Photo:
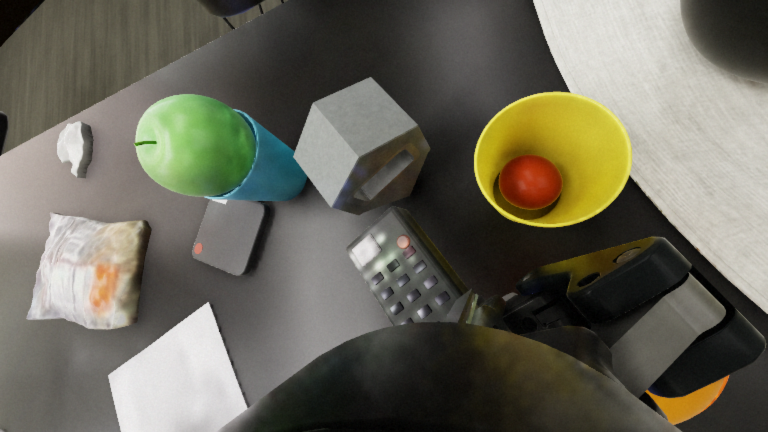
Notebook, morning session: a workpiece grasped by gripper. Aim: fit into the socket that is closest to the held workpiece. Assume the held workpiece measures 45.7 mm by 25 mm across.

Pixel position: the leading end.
(375, 227)
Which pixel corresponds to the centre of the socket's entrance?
(384, 176)
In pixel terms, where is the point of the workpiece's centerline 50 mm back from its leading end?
(419, 290)
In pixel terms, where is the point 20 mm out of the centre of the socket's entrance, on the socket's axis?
(402, 197)
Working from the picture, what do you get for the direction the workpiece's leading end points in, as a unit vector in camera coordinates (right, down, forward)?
[-0.54, -0.74, 0.40]
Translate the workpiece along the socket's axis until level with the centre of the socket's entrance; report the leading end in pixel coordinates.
(354, 200)
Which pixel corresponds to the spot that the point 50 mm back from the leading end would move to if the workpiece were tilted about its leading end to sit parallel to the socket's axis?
(423, 288)
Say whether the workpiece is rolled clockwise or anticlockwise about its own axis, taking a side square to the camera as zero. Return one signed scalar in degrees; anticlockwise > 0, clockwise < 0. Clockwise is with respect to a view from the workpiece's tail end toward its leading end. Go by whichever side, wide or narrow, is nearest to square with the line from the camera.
19
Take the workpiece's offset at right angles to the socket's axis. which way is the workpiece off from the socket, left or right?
left
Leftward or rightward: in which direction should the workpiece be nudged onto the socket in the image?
Rightward
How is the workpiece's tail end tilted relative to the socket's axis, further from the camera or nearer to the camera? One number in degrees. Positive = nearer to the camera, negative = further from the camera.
6
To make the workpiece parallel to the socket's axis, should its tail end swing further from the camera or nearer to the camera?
Further
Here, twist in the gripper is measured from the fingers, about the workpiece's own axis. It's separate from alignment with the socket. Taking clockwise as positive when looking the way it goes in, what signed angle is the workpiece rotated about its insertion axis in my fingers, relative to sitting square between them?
-10°
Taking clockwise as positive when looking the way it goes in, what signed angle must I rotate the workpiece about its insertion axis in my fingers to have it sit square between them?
10°
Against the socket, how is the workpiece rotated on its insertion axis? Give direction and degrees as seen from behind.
Anticlockwise 5°
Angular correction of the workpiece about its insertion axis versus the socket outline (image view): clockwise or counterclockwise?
clockwise
